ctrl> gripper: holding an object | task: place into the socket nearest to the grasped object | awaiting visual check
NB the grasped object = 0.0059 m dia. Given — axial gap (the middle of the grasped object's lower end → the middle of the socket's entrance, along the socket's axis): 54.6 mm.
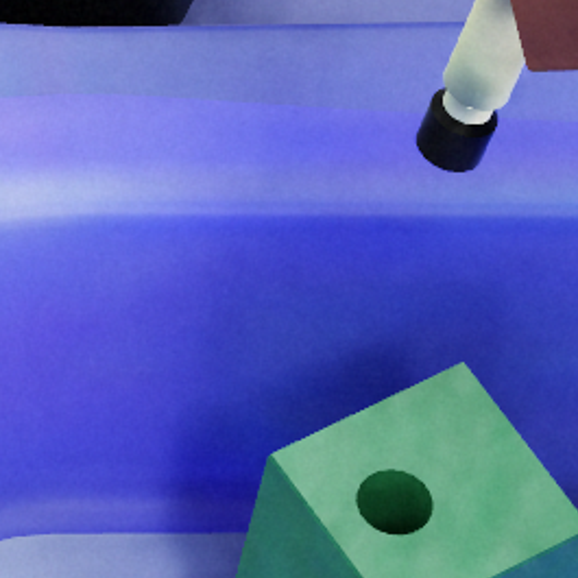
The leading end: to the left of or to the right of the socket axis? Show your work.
Leading end at (446, 152), socket at (394, 502)
Gap along the axis ≈ 54.6 mm
Pushed straight in, it lands at (344, 507)
Its miss has a component of 47.3 px to the left
Scale that way ≈ 11.1 px/mm
Offset = 47.3 / 11.1 = 4.3 mm
Answer: Left
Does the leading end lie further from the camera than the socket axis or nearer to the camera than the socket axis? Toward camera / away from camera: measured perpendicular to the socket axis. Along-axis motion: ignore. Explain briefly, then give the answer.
Leading end at (446, 152), socket at (394, 502)
Gap along the axis ≈ 54.6 mm
Pushed straight in, it lands at (344, 507)
Its miss has a component of 19.1 px nearer to the camera
Scale that way ≈ 9.18 px/mm
Offset = 19.1 / 9.18 = 2.1 mm
Answer: Nearer
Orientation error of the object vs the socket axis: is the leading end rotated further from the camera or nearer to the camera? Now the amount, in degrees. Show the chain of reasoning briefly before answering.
If it were straight, the object would be seen about 38° from end-on
It's seen about 48° from end-on
Its rear end leans 48 - 38 = 10° further from the camera, so its leading end points nearer to the camera
Answer: 10° nearer
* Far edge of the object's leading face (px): (452, 129)
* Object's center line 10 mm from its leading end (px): (483, 69)
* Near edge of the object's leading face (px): (440, 175)
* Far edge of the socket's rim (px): (403, 471)
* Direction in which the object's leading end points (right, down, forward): [-0.30, 0.66, 0.69]
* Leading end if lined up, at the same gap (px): (501, 147)
